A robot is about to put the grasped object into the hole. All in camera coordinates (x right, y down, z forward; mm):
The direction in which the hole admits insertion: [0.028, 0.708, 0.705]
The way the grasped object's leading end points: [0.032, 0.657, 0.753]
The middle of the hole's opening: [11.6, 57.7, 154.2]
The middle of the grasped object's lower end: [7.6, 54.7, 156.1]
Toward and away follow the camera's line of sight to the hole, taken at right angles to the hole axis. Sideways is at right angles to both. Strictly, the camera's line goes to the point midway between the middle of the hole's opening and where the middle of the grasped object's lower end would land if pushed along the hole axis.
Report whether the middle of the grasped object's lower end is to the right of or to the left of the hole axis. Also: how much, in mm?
4.3 mm left
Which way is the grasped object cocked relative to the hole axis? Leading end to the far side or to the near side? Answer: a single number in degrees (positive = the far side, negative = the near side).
4
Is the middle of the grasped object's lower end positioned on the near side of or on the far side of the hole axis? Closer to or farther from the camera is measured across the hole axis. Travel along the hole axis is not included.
Far side
